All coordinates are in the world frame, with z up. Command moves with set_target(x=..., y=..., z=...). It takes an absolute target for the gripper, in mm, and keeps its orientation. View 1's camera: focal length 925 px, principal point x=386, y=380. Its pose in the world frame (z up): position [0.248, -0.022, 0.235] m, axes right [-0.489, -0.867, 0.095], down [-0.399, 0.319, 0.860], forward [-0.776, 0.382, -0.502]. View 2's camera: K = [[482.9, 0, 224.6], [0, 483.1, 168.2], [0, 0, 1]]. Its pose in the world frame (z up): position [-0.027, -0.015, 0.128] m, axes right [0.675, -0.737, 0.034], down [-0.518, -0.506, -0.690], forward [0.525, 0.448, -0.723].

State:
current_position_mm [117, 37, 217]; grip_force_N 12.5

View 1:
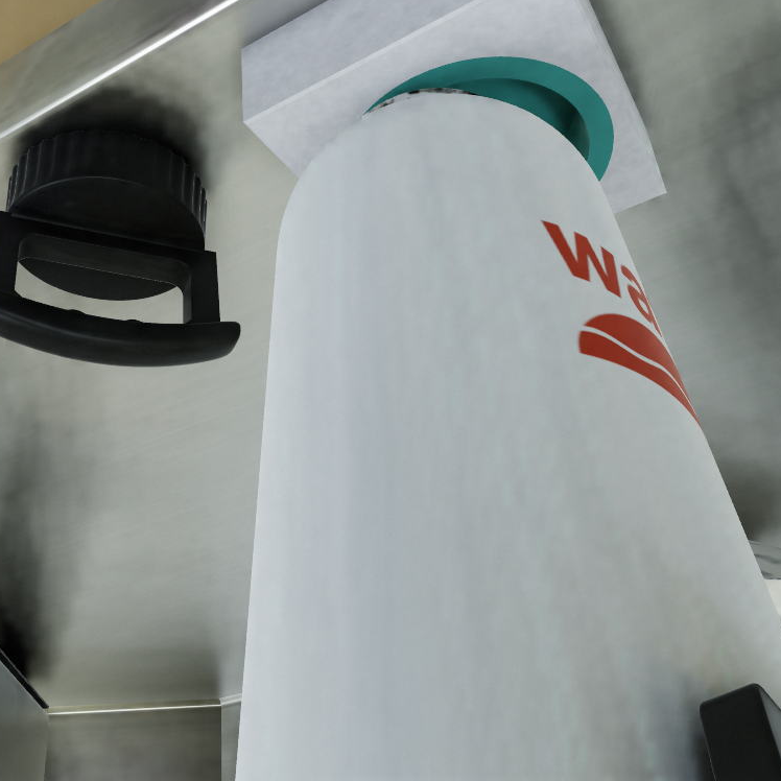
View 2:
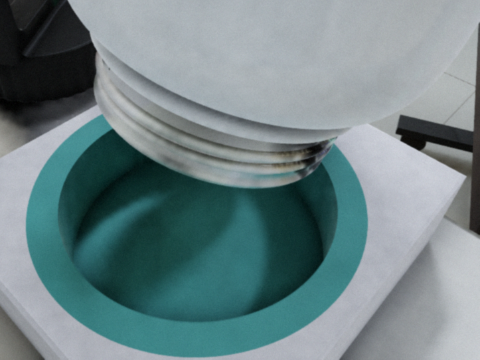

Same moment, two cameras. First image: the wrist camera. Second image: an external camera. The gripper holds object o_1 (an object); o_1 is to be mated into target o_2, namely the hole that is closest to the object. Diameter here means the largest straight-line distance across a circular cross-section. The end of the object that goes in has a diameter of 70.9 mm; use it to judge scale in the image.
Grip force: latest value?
12.5 N

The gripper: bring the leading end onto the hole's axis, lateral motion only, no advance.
set_target(x=102, y=27, z=217)
